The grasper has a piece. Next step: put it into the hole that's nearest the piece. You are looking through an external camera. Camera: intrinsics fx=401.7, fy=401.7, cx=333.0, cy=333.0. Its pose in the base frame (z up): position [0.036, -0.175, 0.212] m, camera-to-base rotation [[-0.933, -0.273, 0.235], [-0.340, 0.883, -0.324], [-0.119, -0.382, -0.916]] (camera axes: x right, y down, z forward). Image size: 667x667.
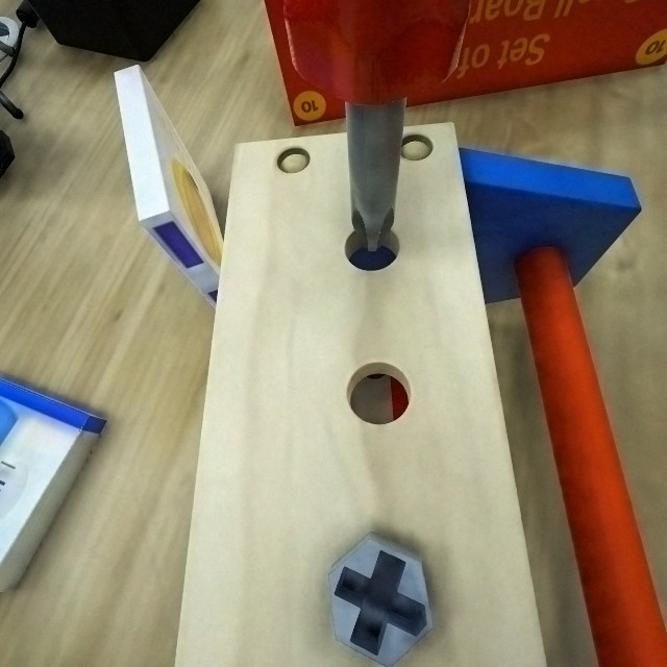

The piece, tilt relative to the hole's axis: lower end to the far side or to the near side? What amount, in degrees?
2 degrees to the far side
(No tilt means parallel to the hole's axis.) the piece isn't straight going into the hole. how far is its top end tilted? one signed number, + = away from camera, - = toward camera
-2°
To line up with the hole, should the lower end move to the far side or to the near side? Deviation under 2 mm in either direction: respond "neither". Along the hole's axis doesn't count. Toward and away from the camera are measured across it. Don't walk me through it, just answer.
neither
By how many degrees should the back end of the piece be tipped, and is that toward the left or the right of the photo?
2°, toward the left.
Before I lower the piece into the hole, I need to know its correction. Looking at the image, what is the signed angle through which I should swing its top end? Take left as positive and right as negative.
2°
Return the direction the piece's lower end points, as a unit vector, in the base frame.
[0.05, -0.01, -1.00]
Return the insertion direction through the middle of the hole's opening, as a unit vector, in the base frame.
[0.00, 0.00, -1.00]
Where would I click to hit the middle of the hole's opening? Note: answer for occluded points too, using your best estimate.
(371, 246)
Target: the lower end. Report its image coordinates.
(372, 245)
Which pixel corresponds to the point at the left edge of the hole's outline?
(344, 248)
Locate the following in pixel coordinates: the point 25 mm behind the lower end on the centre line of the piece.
(373, 179)
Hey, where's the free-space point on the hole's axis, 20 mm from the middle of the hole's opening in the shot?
(369, 195)
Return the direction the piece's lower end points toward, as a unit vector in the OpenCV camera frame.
[0.08, 0.36, 0.93]
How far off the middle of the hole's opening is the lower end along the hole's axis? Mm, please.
1 mm
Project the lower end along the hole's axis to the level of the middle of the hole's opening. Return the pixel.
(372, 247)
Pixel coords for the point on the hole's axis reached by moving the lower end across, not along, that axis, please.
(371, 244)
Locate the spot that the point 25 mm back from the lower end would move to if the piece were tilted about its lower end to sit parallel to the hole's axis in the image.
(368, 176)
